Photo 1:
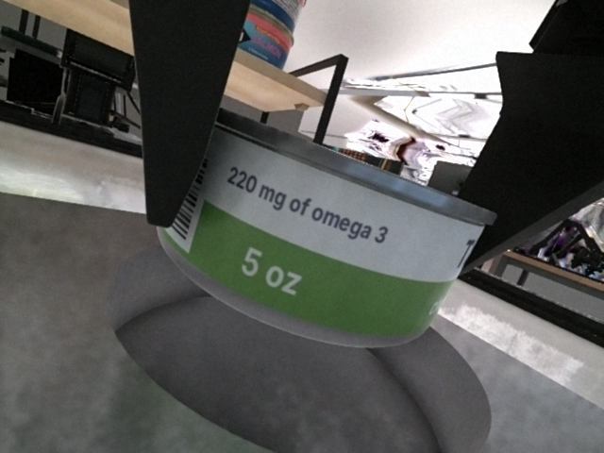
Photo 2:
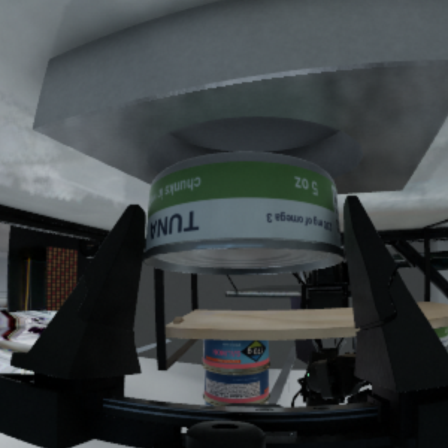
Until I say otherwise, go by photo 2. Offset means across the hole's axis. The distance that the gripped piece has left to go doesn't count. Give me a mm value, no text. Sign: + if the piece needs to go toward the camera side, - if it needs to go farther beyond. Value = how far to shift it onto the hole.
21.0
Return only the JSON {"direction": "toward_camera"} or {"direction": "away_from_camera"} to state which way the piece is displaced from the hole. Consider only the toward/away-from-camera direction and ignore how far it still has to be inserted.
{"direction": "away_from_camera"}
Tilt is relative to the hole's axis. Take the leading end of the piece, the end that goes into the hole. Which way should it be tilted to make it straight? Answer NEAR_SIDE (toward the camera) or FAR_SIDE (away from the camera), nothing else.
NEAR_SIDE
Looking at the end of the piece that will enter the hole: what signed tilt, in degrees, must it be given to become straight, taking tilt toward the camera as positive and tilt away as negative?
6°
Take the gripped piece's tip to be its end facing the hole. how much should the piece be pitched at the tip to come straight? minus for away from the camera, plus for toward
+6°
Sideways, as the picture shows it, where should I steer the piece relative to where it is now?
Further right
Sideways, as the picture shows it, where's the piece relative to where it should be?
Too far left
